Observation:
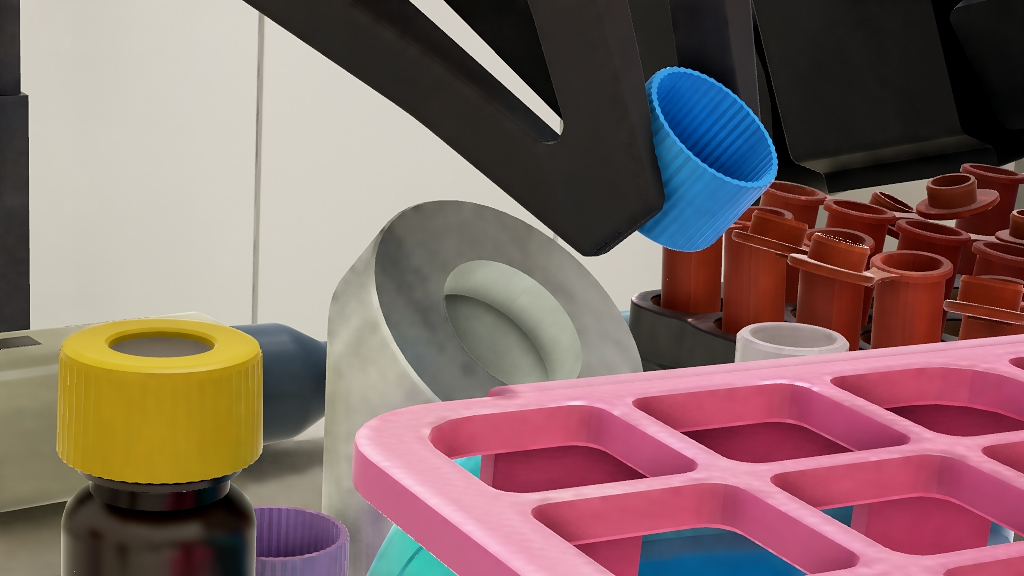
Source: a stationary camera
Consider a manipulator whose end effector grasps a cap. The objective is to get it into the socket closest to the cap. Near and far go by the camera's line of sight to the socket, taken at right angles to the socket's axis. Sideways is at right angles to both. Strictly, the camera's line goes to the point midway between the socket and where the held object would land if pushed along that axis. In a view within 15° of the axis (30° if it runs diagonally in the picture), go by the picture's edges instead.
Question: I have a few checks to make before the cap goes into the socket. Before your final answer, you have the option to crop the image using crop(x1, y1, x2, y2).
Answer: crop(350, 50, 770, 470)
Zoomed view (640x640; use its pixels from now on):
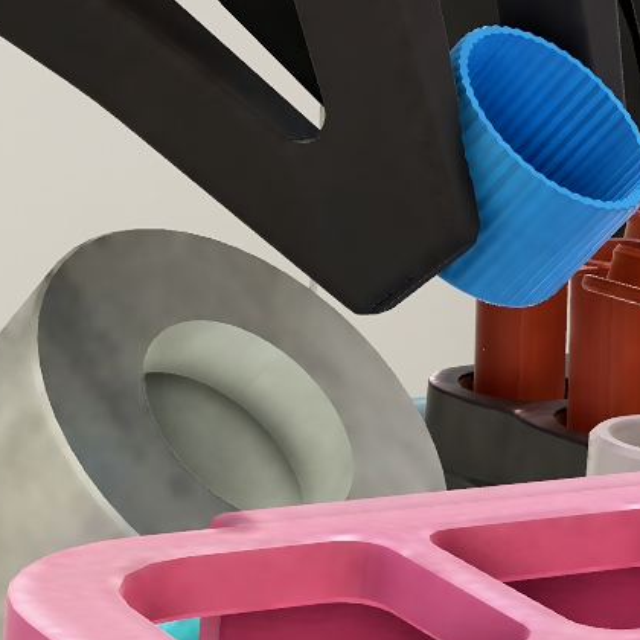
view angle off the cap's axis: 59°
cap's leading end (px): (460, 219)
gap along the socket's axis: 33 mm
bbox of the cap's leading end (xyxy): [362, 128, 556, 313]
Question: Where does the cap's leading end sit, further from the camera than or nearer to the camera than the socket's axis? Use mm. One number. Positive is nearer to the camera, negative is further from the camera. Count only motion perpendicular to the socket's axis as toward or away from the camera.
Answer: 1
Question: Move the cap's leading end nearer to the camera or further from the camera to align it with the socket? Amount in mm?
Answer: 1 mm further
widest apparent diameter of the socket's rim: 250 px
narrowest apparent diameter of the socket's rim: 152 px
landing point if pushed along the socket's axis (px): (260, 434)
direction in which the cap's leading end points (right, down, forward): [-0.54, 0.60, 0.59]
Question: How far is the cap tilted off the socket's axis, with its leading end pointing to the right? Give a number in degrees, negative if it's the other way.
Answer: 0
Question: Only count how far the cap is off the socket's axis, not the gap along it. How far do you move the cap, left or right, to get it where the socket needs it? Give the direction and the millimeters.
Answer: 2 mm left
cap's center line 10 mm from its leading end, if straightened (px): (527, 148)
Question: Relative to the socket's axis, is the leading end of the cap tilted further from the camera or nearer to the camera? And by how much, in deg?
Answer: 1° nearer
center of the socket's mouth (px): (249, 420)
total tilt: 1°
